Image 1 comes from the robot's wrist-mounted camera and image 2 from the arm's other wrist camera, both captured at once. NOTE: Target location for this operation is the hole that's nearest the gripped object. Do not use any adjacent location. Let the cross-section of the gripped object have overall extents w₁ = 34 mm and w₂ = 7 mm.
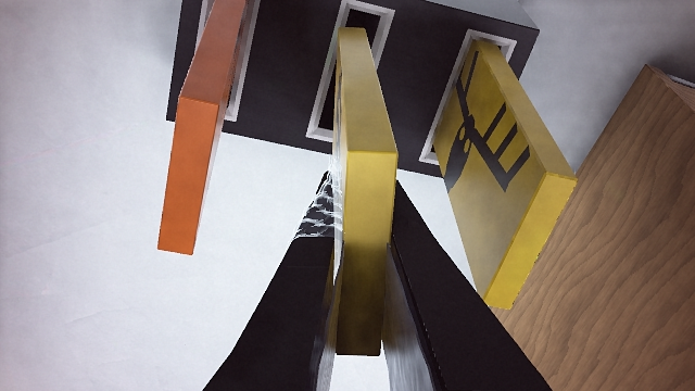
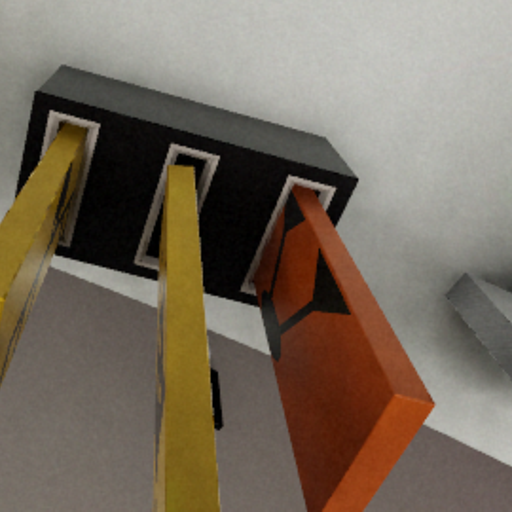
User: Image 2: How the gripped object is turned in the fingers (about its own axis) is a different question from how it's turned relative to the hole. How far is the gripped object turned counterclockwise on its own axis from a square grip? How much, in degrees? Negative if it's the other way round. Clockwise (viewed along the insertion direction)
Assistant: -1
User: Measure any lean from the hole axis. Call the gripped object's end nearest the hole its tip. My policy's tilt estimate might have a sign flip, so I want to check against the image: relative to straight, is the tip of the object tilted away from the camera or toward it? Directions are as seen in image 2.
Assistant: The tip is tilted toward the camera.
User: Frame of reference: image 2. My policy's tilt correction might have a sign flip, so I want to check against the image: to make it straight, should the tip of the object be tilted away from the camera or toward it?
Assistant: The tip should be tilted away from the camera.
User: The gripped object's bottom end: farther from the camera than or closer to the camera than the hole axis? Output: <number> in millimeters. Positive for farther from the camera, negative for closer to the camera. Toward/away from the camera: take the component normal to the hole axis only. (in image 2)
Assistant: -2.1
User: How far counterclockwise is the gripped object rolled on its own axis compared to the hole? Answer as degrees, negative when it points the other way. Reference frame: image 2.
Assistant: 11
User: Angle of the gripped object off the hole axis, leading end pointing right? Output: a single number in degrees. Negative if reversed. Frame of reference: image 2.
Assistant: -1
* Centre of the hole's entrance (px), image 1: (348, 76)
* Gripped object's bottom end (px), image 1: (348, 91)
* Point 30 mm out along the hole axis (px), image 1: (353, 129)
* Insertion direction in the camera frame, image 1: [-0.04, -0.55, 0.83]
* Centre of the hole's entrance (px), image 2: (174, 212)
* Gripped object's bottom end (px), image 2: (175, 215)
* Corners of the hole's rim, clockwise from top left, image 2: (175, 150), (211, 160), (174, 268), (141, 260)
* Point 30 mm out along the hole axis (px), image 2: (174, 279)
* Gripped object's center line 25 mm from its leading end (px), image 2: (176, 285)
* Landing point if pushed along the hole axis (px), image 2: (175, 206)
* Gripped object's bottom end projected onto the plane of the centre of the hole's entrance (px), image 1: (347, 84)
